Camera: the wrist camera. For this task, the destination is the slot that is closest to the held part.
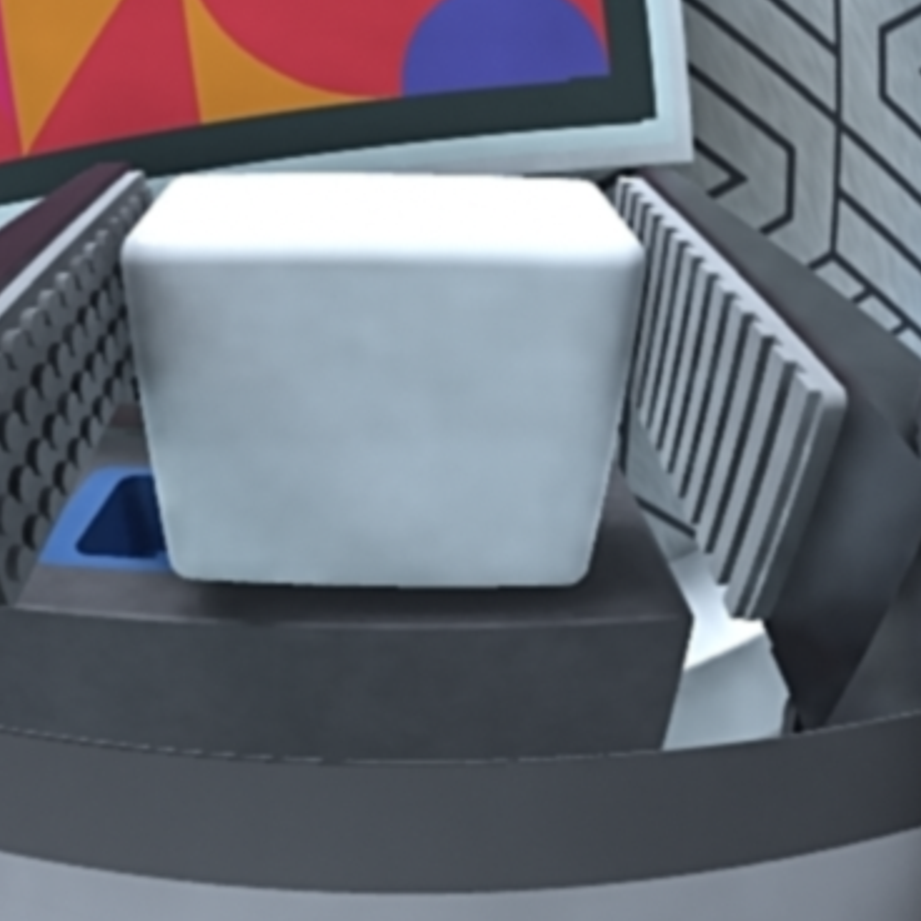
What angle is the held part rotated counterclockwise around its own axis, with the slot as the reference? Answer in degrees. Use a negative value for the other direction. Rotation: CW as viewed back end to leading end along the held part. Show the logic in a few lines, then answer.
Across its leading end, its midline runs from [189, 526] to [569, 532]
Matched to the slot, that would run from [190, 523] to [569, 534]
So it's rolled about 1° counterclockwise
Final answer: +1

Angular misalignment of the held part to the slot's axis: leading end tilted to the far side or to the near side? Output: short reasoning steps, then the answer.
If it were straight, the held part would be seen about 59° from end-on
It's seen about 49° from end-on
Its back end leans 59 - 49 = 10° to the near side, so its leading end points to the far side
Final answer: Far side

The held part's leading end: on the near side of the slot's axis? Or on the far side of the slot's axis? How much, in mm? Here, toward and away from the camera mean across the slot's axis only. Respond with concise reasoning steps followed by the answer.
Leading end at [379, 532], slot at [266, 516]
Gap along the axis ≈ 6.1 mm
Pushed straight in, it lands at [380, 566]
Its miss has a component of 55.9 px to the near side
Scale that way ≈ 3.24 px/mm
Offset = 55.9 / 3.24 = 17.3 mm
Final answer: Near side, 17.3 mm

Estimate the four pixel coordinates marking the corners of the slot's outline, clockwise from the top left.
[123, 474], [444, 477], [452, 565], [69, 554]

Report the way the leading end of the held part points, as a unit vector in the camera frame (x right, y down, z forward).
[0.00, 0.88, 0.48]

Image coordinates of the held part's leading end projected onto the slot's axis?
[264, 484]
